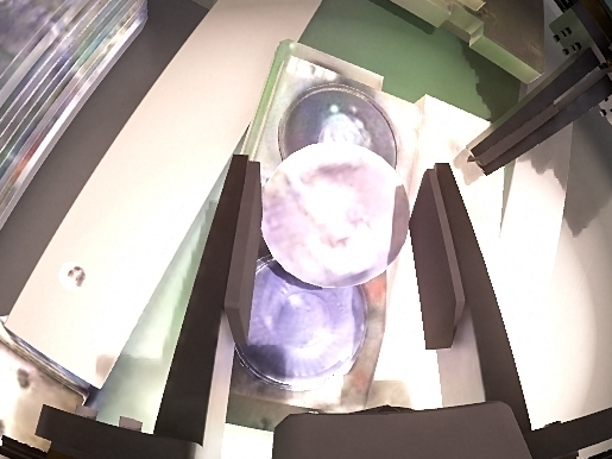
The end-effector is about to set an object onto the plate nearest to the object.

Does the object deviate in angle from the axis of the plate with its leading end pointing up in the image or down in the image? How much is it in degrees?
Down, 8.0°
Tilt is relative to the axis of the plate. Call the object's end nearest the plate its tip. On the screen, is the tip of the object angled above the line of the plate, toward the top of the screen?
No
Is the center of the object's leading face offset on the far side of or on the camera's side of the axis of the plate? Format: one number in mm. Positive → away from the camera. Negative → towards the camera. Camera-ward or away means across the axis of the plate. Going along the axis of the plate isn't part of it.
-4
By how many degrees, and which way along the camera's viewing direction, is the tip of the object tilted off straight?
14.6° away from the camera
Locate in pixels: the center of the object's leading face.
[335, 212]
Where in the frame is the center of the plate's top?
[325, 230]
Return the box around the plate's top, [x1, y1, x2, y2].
[185, 52, 424, 415]
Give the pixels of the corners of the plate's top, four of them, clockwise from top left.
[286, 52], [424, 106], [365, 415], [185, 382]
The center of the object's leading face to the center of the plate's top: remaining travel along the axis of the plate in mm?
23 mm
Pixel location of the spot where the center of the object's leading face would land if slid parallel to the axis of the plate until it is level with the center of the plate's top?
[312, 222]
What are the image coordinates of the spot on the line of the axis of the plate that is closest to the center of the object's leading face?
[351, 221]
